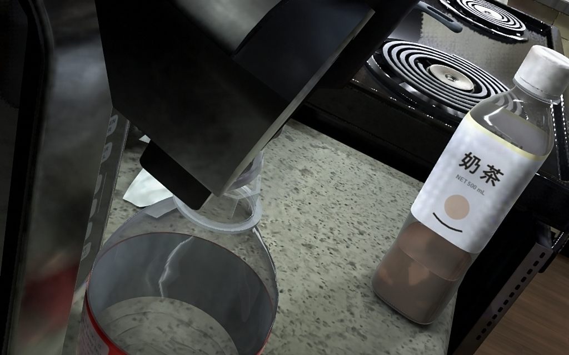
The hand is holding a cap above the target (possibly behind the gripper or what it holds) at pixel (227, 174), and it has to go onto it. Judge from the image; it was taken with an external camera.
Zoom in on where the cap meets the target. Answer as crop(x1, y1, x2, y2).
crop(130, 80, 330, 280)
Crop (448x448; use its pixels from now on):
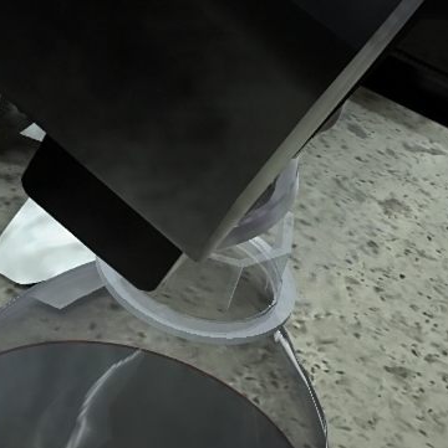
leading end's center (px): (192, 182)
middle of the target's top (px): (218, 212)
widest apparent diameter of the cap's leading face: 214 px
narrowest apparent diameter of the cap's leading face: 139 px
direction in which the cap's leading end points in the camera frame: [-0.03, 0.73, 0.68]
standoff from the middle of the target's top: 5.9 mm
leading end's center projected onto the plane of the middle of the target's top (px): (180, 217)
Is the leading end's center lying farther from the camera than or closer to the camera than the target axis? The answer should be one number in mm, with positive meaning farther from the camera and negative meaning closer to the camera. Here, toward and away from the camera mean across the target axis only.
-4.2
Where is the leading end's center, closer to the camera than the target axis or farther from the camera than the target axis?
closer
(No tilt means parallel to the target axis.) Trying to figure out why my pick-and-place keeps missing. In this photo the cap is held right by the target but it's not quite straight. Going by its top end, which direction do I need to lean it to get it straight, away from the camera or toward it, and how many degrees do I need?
Away from the camera, 11°
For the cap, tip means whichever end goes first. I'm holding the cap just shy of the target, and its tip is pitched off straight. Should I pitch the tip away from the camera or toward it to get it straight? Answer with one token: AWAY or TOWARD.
TOWARD
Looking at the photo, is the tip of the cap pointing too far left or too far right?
It's pointing too far right.
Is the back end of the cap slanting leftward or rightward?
It slants leftward.
